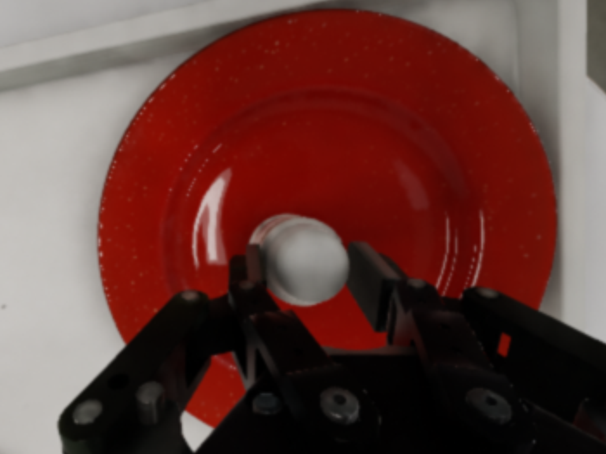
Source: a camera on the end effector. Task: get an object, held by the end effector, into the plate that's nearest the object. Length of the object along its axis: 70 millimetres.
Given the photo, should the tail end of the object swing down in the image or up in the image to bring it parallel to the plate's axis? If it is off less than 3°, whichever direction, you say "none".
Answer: down
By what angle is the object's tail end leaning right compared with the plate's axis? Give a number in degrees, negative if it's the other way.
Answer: 0
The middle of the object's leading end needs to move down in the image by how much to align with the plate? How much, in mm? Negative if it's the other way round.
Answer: -3
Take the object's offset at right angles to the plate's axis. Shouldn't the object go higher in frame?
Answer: Yes
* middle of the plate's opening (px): (315, 245)
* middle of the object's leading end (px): (287, 253)
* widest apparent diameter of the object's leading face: 80 px
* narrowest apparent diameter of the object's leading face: 78 px
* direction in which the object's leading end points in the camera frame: [0.04, -0.01, 1.00]
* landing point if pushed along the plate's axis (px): (285, 250)
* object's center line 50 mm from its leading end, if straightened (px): (303, 282)
